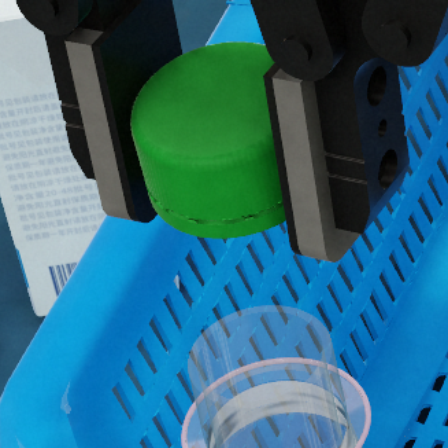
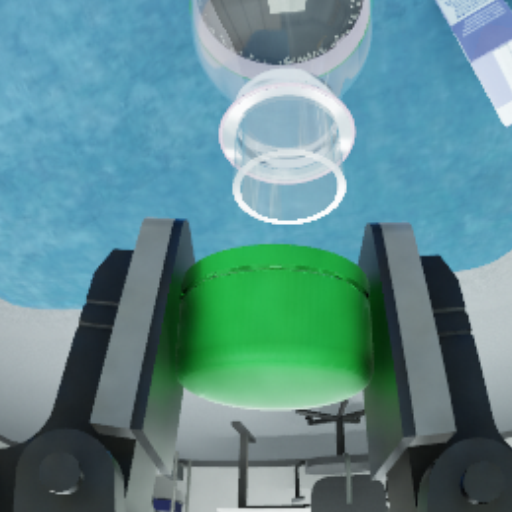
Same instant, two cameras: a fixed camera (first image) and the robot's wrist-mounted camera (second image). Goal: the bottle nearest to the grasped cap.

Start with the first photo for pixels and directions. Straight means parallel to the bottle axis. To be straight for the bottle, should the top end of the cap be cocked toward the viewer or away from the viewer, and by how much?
Away from the viewer, 2°
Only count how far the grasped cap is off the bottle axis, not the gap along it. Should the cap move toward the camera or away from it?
toward
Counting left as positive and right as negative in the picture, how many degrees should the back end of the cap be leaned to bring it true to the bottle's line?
-3°
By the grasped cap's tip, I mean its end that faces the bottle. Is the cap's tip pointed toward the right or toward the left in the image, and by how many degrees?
Toward the right, 3°
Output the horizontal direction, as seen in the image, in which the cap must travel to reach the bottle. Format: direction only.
left
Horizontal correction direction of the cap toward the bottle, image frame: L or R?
L
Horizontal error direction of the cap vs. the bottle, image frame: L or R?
R
